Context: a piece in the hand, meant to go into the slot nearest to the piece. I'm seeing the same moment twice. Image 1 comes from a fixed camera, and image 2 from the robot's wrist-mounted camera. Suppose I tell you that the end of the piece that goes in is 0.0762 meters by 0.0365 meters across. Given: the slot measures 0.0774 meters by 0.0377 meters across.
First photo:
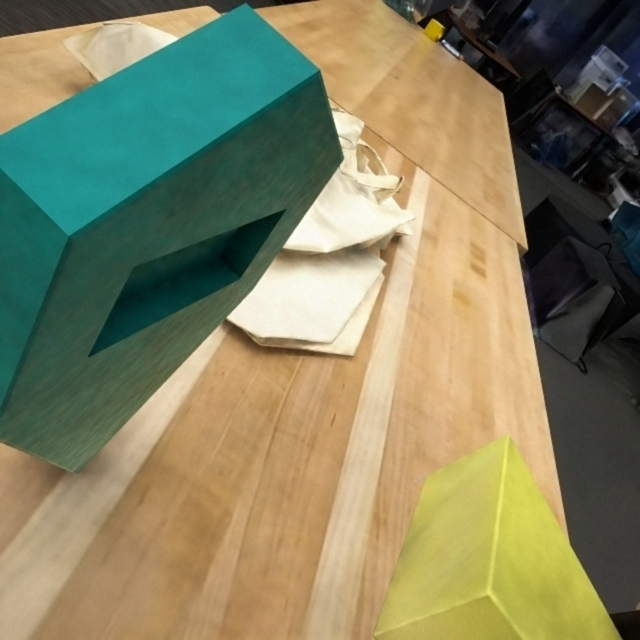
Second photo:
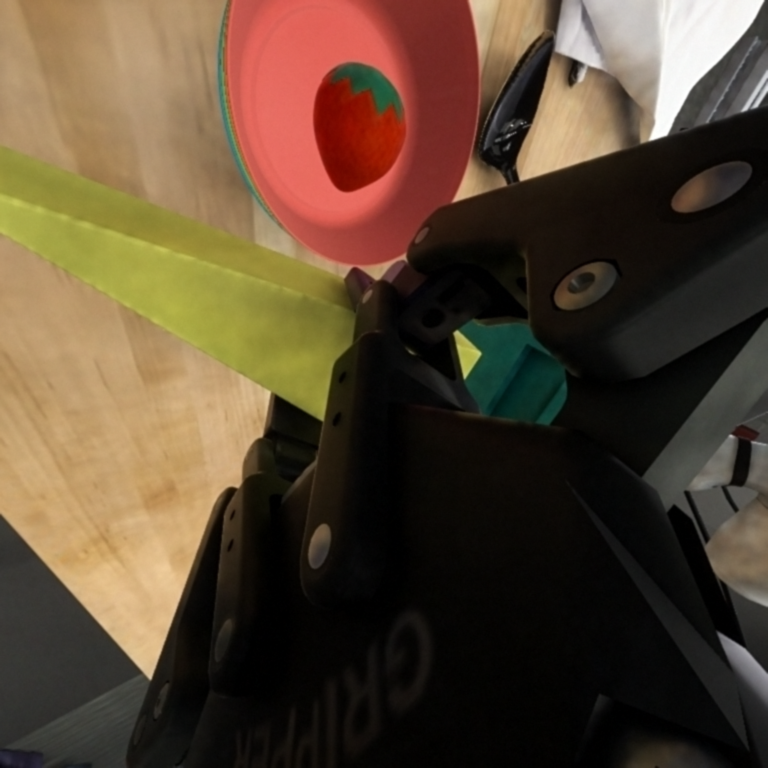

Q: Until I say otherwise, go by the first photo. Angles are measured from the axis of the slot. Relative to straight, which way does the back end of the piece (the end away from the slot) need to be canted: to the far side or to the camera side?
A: Camera side
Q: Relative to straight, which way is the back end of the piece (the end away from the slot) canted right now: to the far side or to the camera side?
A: Far side
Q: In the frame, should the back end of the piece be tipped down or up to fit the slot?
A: up
